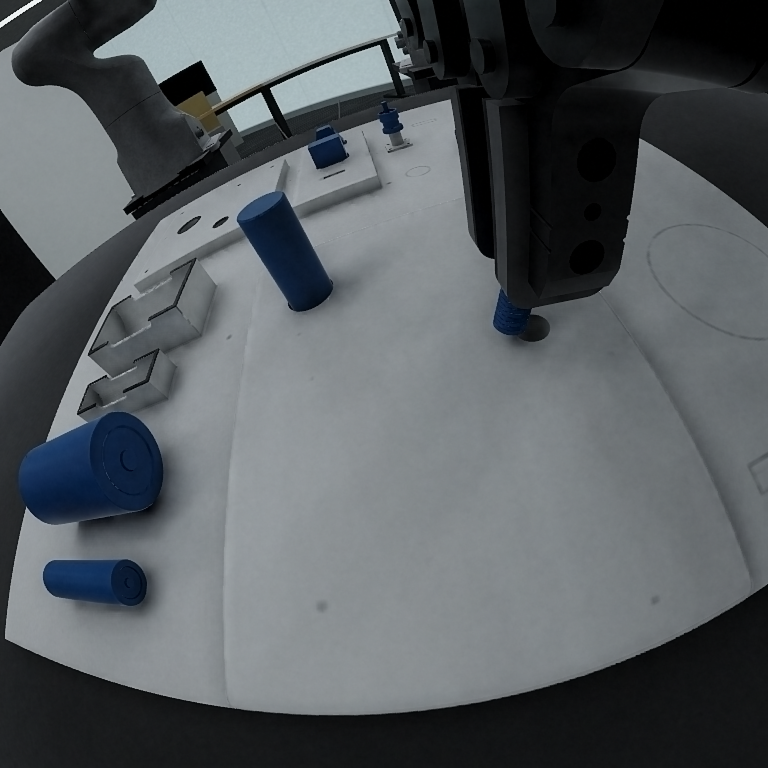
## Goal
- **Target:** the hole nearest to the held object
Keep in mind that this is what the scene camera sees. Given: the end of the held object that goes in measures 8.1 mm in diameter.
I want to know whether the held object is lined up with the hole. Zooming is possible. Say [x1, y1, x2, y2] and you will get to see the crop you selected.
[440, 270, 580, 410]
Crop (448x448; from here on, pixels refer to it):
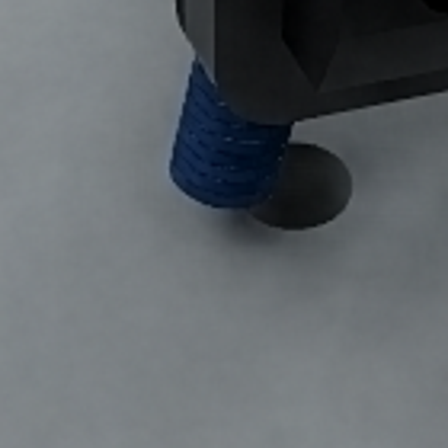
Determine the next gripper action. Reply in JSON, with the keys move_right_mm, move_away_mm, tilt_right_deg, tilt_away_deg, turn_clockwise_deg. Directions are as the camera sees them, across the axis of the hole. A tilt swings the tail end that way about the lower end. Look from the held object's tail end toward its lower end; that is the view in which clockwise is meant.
{"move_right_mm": 5.5, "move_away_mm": 1.9, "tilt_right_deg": -16, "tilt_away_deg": -5, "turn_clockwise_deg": 0}
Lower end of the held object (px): [221, 173]
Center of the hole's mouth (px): [294, 183]
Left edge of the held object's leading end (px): [168, 165]
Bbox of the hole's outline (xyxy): [236, 142, 350, 227]
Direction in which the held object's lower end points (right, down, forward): [0.02, 0.63, 0.78]
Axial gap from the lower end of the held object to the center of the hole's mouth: 3 mm
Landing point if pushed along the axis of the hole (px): [224, 204]
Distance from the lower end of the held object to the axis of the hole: 6 mm
